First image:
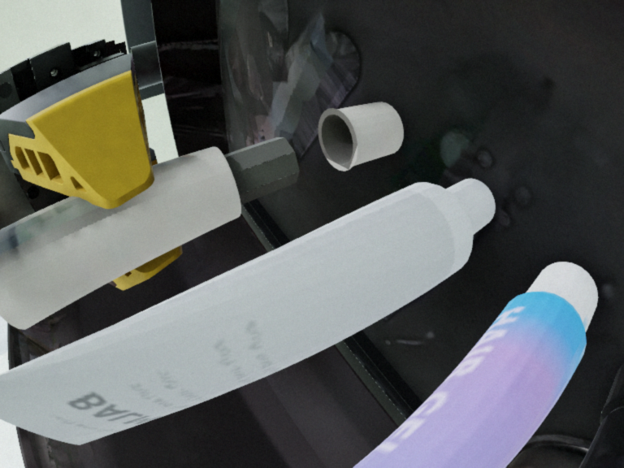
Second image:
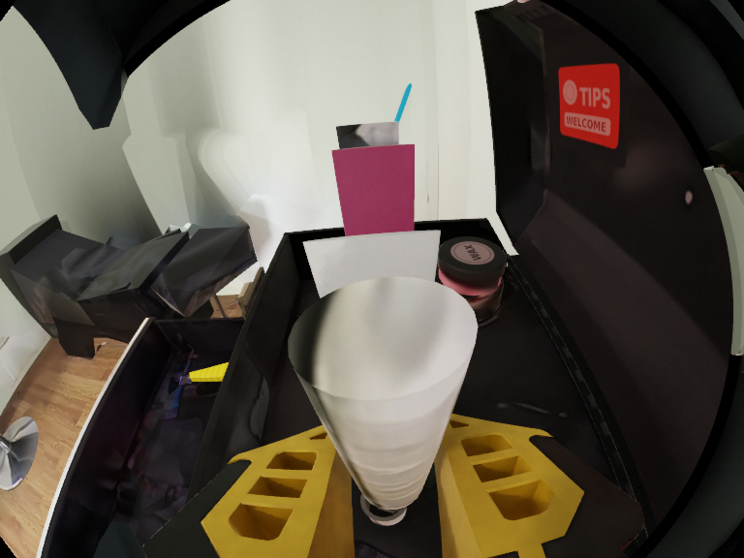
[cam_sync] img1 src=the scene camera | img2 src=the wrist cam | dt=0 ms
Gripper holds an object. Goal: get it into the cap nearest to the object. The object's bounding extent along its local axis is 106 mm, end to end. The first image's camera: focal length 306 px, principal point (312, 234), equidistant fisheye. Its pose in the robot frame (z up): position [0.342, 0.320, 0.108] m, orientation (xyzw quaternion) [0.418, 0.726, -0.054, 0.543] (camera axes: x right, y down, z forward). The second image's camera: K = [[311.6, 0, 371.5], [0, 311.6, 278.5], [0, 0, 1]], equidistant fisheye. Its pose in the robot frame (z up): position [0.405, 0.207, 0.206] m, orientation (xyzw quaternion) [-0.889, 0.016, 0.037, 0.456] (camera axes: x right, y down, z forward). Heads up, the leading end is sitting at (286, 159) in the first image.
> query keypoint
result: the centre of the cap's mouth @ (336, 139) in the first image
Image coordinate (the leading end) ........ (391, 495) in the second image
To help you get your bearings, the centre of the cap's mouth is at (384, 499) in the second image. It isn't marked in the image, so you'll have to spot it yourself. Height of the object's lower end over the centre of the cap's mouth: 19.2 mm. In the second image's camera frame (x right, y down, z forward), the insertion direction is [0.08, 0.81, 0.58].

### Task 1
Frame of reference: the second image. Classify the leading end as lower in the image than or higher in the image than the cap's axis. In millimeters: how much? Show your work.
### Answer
Leading end at (391, 495), cap at (384, 499)
Gap along the axis ≈ 19.2 mm
Pushed straight in, it lands at (392, 504)
Its miss has a component of 4.7 px down in the image
Scale that way ≈ 1.83 px/mm
Offset = 4.7 / 1.83 = 2.6 mm
Final answer: 2.6 mm lower
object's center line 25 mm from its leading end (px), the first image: (218, 184)
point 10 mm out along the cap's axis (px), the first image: (313, 146)
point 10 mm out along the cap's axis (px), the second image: (383, 495)
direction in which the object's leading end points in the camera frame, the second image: [0.06, 0.81, 0.58]
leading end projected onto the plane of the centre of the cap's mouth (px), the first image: (331, 146)
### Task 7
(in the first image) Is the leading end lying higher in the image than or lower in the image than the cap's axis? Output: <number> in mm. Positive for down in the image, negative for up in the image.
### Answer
1.7
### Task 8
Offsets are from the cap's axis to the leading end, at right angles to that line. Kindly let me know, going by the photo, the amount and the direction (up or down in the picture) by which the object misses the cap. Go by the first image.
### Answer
Down, 1.7 mm
